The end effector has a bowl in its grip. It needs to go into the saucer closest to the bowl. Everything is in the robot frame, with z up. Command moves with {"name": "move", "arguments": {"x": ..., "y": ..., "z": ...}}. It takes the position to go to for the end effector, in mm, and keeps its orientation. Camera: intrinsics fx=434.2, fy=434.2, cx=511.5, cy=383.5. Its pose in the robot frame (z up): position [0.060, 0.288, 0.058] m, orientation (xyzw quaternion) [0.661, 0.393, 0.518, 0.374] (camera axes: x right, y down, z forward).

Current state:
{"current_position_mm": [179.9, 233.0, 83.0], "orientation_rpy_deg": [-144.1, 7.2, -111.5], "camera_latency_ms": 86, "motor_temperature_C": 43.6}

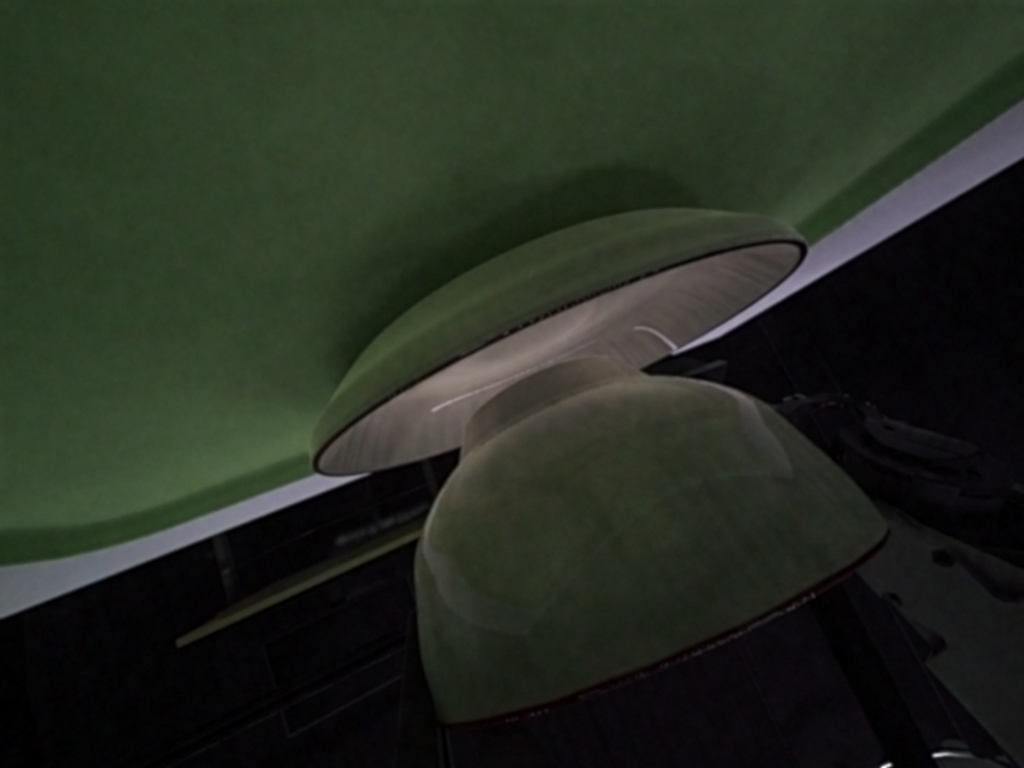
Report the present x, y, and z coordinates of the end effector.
[179.9, 233.0, 83.0]
